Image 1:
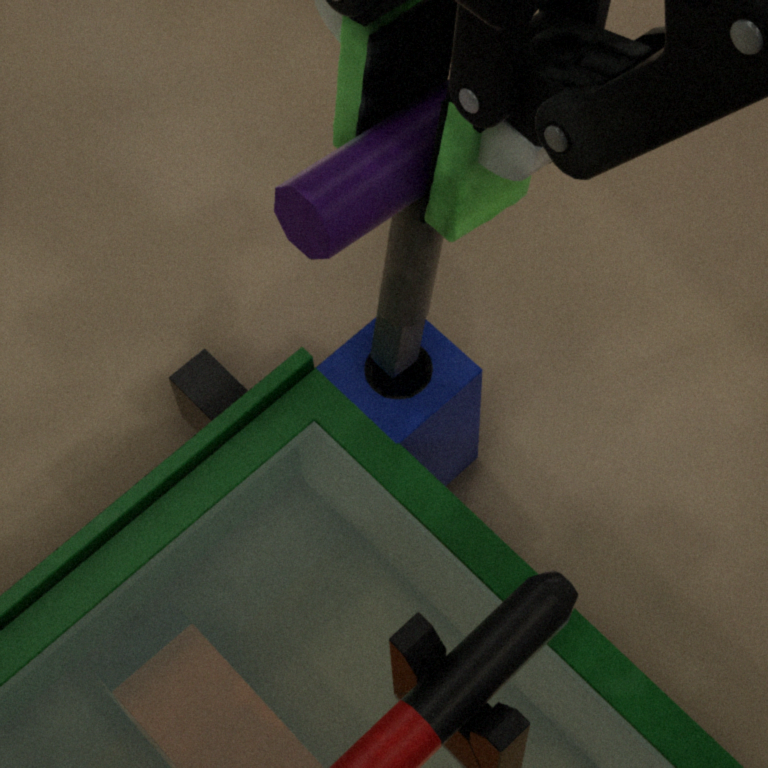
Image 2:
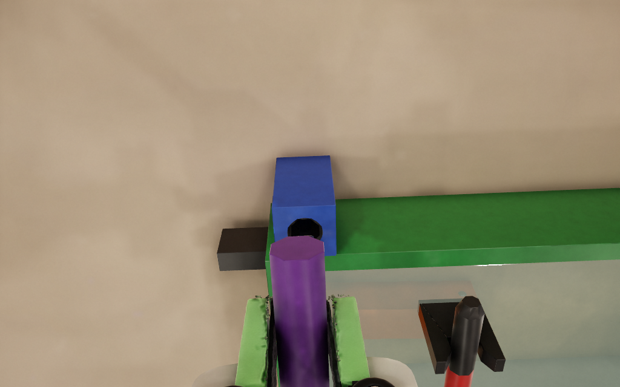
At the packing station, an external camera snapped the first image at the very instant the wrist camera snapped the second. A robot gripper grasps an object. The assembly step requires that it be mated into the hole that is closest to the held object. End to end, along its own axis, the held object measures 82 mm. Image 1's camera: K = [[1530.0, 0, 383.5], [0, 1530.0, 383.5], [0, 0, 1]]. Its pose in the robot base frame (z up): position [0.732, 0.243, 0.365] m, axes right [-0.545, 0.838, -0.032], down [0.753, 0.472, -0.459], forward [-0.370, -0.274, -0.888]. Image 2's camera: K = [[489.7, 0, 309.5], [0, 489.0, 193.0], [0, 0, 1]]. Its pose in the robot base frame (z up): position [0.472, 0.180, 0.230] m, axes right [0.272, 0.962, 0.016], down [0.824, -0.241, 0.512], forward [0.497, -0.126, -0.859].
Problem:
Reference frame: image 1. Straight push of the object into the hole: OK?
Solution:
No. Swing the object's rear end 7.8° left and 7.4° towards the camera, pivoting on its leading end. Then push it straight in.

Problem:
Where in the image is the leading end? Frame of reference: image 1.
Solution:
(392, 363)

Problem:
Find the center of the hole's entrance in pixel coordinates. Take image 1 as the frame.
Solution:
(398, 368)

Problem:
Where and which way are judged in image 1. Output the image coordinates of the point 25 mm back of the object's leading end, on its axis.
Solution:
(404, 296)

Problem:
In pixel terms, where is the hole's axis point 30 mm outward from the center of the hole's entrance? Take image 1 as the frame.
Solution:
(395, 304)

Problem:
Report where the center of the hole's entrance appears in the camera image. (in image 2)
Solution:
(305, 232)

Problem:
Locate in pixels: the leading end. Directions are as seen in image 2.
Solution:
(305, 241)

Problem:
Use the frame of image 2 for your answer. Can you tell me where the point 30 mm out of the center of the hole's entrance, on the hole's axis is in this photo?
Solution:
(305, 276)

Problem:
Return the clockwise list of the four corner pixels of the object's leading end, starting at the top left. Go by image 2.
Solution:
(296, 234), (312, 234), (313, 248), (297, 248)

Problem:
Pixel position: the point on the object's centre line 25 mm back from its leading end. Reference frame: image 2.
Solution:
(304, 269)

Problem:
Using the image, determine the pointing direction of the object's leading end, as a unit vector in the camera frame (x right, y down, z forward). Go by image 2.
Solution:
[0.00, -0.34, 0.94]

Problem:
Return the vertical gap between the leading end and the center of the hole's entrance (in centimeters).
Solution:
0.4

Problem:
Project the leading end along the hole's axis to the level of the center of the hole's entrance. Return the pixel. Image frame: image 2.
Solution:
(304, 235)

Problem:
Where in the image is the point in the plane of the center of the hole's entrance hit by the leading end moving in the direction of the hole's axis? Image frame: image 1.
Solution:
(393, 372)
